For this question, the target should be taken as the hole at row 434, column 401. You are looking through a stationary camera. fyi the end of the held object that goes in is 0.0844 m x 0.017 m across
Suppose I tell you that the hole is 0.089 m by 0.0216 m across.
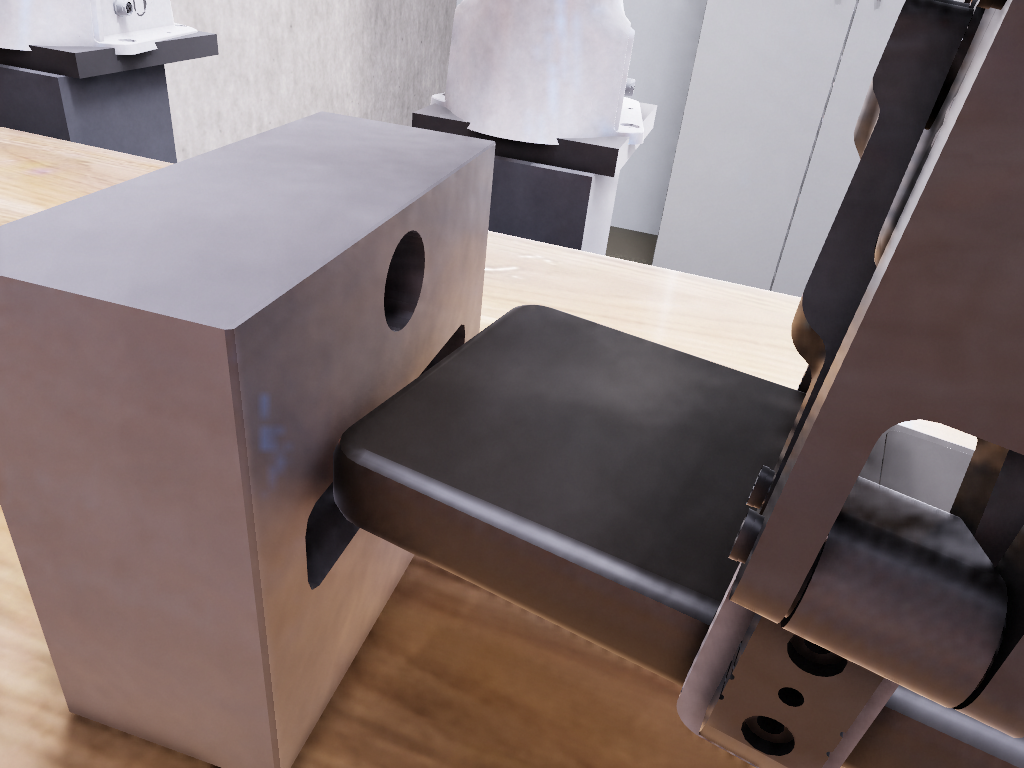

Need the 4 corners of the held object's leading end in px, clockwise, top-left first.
[327, 436], [516, 300], [509, 349], [327, 498]
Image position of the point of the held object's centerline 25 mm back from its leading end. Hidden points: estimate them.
[533, 423]
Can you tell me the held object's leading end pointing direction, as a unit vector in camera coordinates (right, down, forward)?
[-0.88, -0.34, 0.34]
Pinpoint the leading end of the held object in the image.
[436, 384]
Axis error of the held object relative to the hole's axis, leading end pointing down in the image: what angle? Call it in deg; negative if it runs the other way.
-8
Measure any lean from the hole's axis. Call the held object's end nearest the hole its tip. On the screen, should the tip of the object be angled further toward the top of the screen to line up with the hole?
No
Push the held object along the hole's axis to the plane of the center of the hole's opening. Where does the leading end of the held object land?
[406, 377]
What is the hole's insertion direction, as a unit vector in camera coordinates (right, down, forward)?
[-0.96, -0.23, 0.19]
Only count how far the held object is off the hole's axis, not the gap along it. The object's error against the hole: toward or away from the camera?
Toward
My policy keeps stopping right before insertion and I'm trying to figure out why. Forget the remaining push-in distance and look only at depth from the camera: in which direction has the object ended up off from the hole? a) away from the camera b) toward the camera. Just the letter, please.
b
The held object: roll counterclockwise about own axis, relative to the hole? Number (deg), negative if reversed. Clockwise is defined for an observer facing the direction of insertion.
-1
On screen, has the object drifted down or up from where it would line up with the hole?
Up
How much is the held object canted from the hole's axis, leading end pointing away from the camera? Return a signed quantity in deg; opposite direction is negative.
8
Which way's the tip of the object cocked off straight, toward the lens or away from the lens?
Away
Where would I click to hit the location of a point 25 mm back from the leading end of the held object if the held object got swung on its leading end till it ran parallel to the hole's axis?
[542, 410]
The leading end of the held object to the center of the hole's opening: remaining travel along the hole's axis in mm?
7.4 mm
